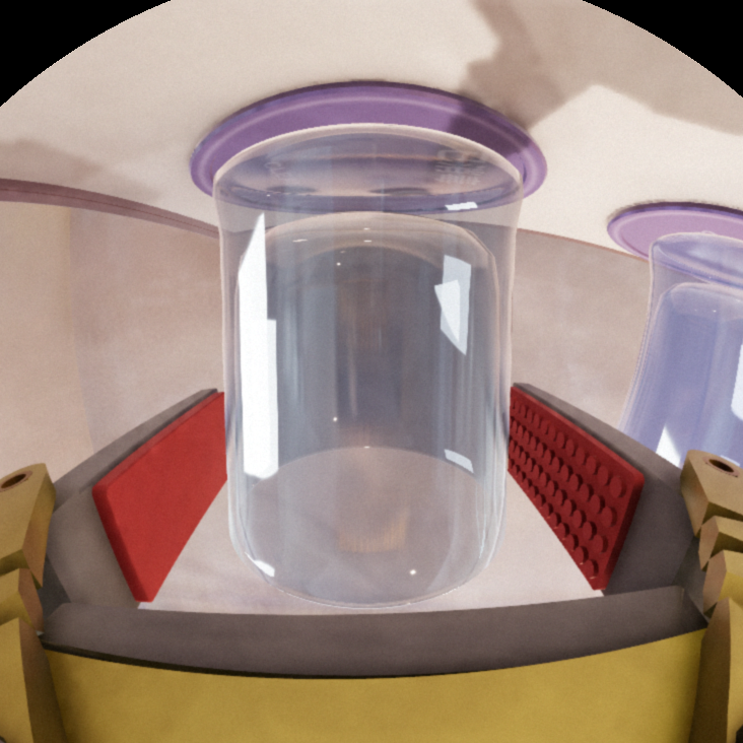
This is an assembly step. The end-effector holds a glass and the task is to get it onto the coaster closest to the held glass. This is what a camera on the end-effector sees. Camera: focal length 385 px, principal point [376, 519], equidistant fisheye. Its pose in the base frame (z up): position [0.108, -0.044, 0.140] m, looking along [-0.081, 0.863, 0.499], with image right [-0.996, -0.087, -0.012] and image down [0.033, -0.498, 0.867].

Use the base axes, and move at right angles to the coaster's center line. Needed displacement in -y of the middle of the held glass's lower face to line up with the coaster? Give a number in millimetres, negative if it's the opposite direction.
-20.2
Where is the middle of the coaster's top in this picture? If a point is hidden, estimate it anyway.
[367, 173]
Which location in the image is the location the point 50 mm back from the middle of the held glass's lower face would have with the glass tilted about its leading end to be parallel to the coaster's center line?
[366, 389]
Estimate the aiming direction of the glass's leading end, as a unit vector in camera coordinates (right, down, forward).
[0.01, -0.81, -0.59]
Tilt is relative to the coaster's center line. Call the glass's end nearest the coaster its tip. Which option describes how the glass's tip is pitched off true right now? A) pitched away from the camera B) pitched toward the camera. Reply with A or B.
B
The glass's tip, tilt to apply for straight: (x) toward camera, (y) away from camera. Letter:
y
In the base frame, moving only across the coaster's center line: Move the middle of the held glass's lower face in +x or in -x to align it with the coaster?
-x
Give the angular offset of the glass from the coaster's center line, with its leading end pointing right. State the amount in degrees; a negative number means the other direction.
-0.1
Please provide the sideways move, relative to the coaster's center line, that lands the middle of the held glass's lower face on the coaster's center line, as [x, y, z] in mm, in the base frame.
[-1.1, 20.2, 0.0]
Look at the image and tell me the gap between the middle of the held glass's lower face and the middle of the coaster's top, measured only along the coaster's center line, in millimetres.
7.4 mm
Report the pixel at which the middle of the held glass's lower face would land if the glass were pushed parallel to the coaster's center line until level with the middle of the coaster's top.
[369, 142]
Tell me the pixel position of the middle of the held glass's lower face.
[368, 171]
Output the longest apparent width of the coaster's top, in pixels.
360 px
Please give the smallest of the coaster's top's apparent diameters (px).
126 px
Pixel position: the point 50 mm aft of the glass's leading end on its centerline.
[366, 384]
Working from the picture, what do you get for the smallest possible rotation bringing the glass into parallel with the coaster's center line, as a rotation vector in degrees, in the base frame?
[6, 0, 0]
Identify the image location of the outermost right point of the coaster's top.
[533, 192]
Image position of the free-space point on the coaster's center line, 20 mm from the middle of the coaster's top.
[366, 240]
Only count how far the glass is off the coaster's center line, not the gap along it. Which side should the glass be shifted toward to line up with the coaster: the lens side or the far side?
the far side
